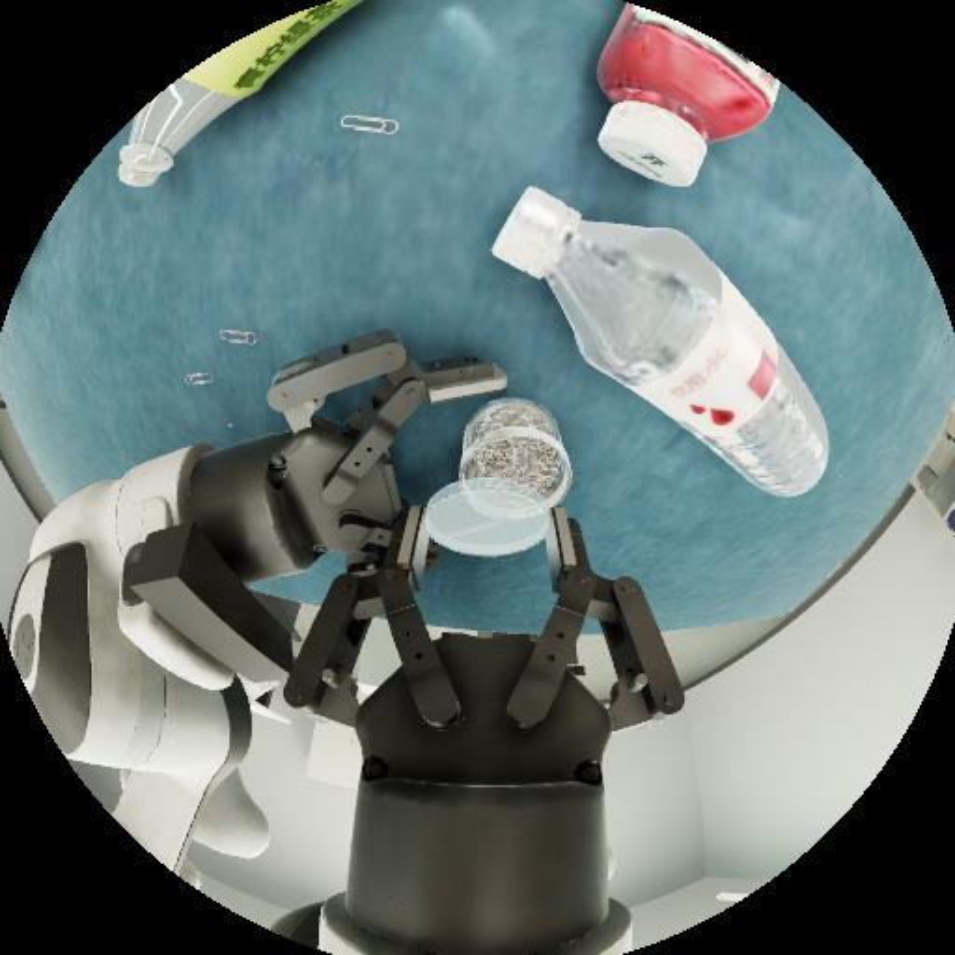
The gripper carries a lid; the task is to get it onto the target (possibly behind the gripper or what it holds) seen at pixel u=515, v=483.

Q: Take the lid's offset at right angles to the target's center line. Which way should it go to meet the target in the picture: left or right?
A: Right
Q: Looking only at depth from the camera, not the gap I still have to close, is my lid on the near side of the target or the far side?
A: It's on the far side.
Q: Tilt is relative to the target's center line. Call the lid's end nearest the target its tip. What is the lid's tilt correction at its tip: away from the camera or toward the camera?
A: The tip needs 10° away from the camera.
